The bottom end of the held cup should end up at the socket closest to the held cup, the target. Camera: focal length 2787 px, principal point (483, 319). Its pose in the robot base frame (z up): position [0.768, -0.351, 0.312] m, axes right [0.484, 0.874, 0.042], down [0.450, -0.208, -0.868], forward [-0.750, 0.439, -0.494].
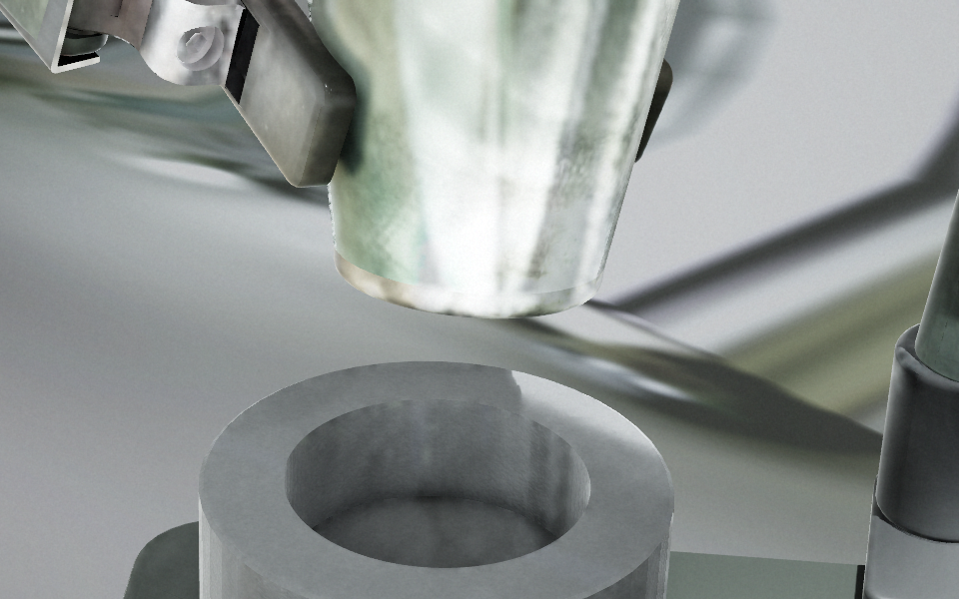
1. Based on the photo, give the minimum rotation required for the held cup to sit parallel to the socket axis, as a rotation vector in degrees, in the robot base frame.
[8, 8, 0]
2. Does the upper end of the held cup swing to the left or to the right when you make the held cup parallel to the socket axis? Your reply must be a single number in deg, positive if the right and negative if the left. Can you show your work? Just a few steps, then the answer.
Bottom at (467, 278)
30 mm back along its center line: (481, 112)
If it were straight, that would be at (473, 123)
The difference has a component of 7.6 px to the right
At about 5.86 px/mm, that's 7.6 / 5.86 = 1.3 mm
Its upper end leans asin(1.3 / 30) = 2° that way, so its bottom points to the left
Answer: -2
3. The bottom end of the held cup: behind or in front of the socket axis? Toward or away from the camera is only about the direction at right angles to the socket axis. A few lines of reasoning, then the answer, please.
Bottom at (467, 278), socket at (437, 479)
Gap along the axis ≈ 33.3 mm
Pushed straight in, it lands at (459, 438)
Its miss has a component of 41.5 px away from the viewer
Scale that way ≈ 3.01 px/mm
Offset = 41.5 / 3.01 = 13.8 mm
Answer: behind
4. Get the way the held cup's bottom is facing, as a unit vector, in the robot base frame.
[0.14, -0.13, -0.98]
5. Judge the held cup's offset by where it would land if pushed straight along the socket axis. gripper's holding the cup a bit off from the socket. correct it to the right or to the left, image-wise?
to the left
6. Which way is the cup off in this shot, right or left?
It's off to the right.
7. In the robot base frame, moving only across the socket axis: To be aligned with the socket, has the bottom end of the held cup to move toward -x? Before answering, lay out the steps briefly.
Move to the right ≈ -3.7 mm, along [0.50, 0.87, 0.00]
Move away from the viewer ≈ -13.8 mm, along [-0.87, 0.50, 0.00]
x: -3.7 × 0.5 + -13.8 × -0.87 = 10.2 mm
Answer: no
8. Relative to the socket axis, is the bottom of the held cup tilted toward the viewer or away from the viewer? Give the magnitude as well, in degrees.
11 deg toward
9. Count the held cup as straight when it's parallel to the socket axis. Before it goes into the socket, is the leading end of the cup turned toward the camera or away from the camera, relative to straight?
toward
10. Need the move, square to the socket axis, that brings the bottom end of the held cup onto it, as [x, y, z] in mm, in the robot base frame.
[10.1, -10.1, 0.0]
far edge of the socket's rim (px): (441, 399)
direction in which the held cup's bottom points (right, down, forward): [-0.09, 0.94, 0.32]
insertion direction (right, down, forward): [-0.04, 0.87, 0.49]
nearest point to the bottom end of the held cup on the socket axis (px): (443, 315)
